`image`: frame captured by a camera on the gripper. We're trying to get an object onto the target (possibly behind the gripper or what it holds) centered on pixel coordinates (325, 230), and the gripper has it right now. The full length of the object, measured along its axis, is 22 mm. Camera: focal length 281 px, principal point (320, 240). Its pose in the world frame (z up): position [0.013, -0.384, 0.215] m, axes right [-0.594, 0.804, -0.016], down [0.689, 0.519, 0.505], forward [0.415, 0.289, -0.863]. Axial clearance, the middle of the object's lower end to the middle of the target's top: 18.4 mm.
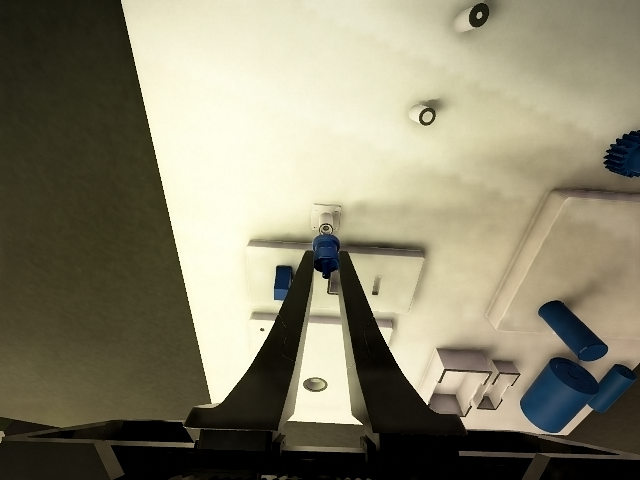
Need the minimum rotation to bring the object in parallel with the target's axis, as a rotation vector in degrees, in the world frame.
[10, -13, 0]
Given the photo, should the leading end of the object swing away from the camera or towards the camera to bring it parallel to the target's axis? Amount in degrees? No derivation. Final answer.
Away, 16°
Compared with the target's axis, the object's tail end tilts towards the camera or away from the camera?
Away
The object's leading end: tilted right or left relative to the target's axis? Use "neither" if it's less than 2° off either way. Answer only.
neither
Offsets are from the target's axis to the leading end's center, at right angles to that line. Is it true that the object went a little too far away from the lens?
No
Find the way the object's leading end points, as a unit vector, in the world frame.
[-0.22, -0.16, -0.96]
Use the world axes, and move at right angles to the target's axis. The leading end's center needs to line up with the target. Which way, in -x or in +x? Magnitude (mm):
+x, 1.8 mm
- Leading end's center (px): (326, 243)
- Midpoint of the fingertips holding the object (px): (323, 254)
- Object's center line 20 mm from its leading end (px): (326, 274)
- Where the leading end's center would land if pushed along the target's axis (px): (326, 226)
